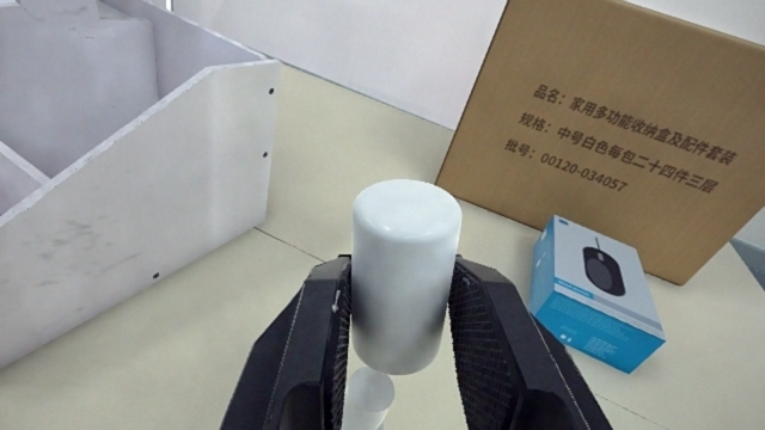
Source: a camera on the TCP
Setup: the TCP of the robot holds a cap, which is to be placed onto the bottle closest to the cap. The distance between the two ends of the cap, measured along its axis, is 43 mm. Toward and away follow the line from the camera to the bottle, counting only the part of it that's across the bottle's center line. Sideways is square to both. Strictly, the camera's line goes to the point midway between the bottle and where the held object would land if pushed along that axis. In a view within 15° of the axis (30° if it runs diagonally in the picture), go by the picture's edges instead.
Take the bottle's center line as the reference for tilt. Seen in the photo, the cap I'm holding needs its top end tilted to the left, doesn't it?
No
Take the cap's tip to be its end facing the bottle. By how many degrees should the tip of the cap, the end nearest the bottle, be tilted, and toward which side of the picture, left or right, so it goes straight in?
12.4° to the left
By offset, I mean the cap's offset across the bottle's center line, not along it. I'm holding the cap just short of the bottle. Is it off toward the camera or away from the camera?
It's off away from the camera.
